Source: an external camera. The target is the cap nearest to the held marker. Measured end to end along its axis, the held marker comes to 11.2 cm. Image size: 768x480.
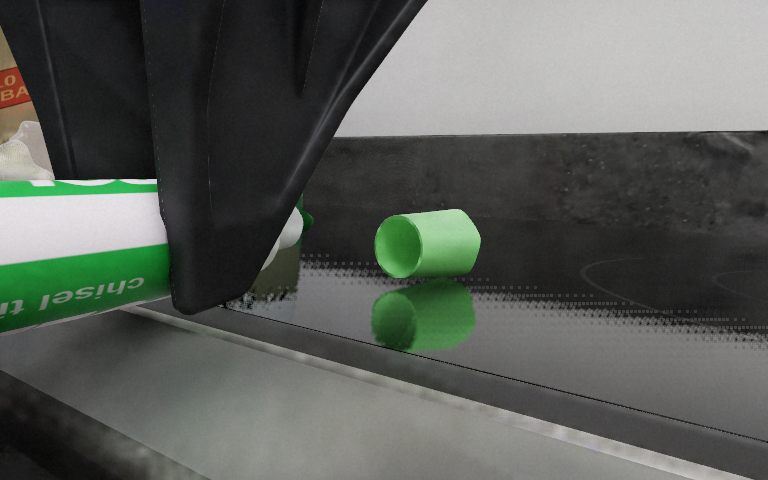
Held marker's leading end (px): [311, 220]
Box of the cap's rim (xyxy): [376, 218, 420, 275]
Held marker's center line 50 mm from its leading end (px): [74, 249]
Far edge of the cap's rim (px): [376, 247]
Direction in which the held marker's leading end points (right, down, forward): [0.48, -0.10, 0.87]
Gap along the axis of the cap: 30.6 mm
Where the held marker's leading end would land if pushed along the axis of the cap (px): [406, 219]

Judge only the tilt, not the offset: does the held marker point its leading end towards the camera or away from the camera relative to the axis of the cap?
Away

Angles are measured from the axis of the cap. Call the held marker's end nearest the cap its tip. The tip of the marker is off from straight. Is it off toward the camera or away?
away

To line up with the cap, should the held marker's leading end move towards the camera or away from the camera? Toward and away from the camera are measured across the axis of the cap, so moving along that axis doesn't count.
Away

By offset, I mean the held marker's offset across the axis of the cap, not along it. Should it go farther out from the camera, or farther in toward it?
Farther out from the camera, 3.0 mm.

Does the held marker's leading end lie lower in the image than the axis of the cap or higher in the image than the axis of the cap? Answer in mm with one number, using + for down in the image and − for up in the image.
-6.6

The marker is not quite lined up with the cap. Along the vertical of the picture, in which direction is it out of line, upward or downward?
Upward

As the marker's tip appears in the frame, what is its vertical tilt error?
Tip tilted up

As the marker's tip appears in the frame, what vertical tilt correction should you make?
Tip tilted down
